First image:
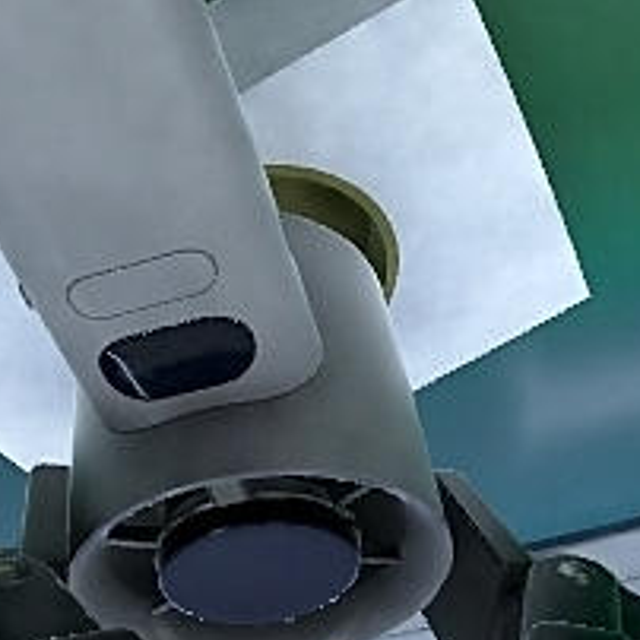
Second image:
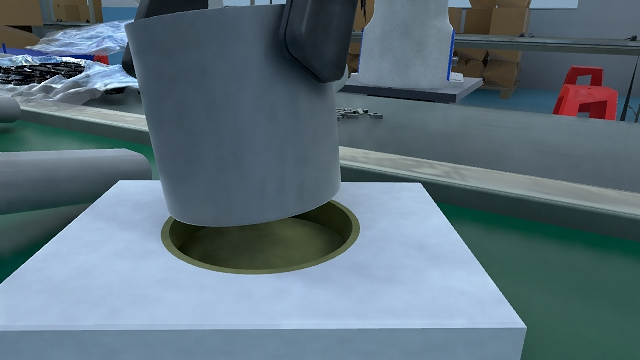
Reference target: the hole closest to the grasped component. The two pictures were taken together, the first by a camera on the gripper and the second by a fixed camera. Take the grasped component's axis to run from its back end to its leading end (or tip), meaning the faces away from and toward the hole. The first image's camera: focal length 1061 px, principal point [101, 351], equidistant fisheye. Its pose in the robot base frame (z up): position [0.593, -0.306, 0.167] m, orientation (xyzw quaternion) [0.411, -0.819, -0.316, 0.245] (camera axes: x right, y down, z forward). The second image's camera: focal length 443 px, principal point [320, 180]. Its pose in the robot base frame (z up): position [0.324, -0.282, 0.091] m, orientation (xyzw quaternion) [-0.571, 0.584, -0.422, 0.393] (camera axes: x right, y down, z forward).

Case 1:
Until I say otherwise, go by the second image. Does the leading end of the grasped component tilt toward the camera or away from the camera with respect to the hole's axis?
Toward
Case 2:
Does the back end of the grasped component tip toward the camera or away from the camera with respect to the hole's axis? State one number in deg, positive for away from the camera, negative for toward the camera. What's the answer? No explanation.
+5
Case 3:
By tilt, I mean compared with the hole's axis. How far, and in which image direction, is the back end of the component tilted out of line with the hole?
7° to the left
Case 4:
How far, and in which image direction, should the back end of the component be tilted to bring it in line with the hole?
7° to the right
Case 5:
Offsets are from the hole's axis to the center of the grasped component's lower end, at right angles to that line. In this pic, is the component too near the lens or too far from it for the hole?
Too far
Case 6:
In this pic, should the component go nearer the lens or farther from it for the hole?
Nearer
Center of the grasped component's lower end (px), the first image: [231, 324]
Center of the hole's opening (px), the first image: [241, 299]
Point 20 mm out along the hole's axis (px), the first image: [268, 378]
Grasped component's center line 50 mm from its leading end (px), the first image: [259, 564]
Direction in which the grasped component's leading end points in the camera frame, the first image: [0.00, -0.73, 0.68]
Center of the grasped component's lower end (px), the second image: [256, 194]
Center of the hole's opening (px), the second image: [263, 222]
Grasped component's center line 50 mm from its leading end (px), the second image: [232, 32]
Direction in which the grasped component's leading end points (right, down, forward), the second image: [0.10, 0.96, 0.27]
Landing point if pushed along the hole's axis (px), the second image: [257, 217]
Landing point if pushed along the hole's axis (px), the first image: [221, 293]
